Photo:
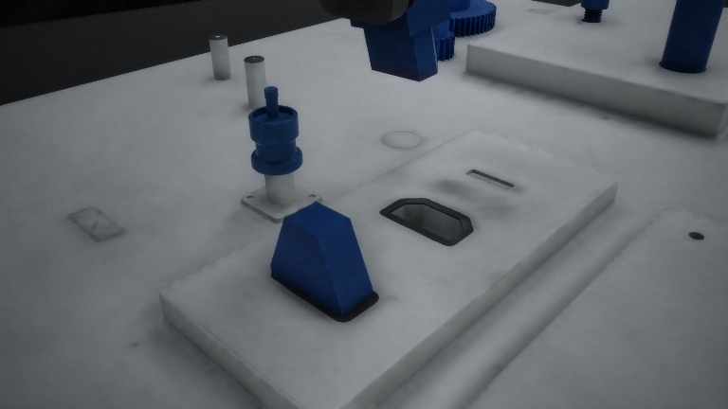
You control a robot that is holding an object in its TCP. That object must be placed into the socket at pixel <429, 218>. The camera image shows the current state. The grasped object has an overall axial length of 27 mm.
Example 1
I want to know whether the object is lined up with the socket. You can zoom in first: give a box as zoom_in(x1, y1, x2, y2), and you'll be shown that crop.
zoom_in(260, 0, 590, 330)
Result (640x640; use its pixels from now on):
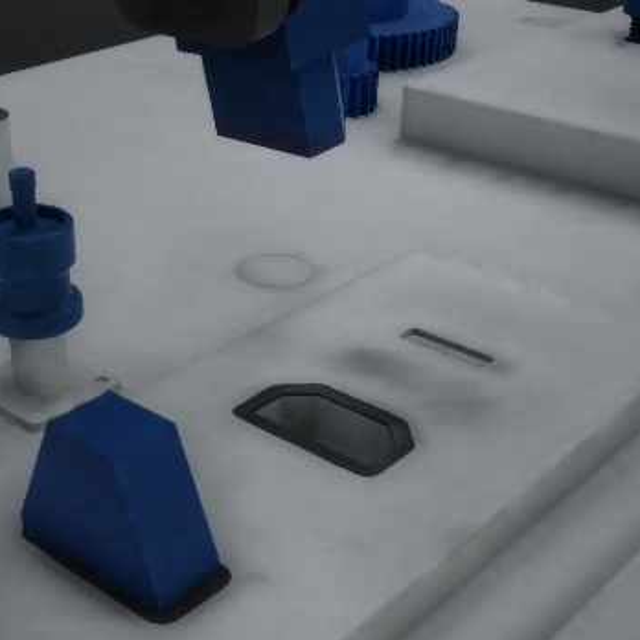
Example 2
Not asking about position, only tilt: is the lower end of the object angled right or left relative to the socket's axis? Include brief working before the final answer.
Lower end at [286, 136]
10 mm back along its center line: [272, 53]
If it were straight, that would be at [289, 52]
The difference has a component of 17.0 px left
At about 8.67 px/mm, that's 17.0 / 8.67 = 2.0 mm
Its back end leans asin(2.0 / 10) = 12° that way, so its lower end points right
Final answer: Right
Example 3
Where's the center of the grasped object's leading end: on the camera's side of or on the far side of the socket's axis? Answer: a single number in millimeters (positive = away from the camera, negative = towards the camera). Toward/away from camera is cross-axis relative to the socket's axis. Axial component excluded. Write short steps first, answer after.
Lower end at [286, 136], socket at [330, 422]
Gap along the axis ≈ 35.2 mm
Pushed straight in, it lands at [277, 388]
Its miss has a component of 31.0 px away from the camera
Scale that way ≈ 3.91 px/mm
Offset = 31.0 / 3.91 = 7.9 mm
Final answer: 7.9
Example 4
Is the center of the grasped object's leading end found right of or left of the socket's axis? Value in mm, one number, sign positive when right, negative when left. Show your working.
Lower end at [286, 136], socket at [330, 422]
Gap along the axis ≈ 35.2 mm
Pushed straight in, it lands at [277, 388]
Its miss has a component of 54.1 px left
Scale that way ≈ 7.6 px/mm
Offset = 54.1 / 7.6 = 7.1 mm
Final answer: -7.1
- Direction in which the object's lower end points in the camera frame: [0.20, 0.85, 0.49]
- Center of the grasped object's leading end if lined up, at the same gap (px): [346, 160]
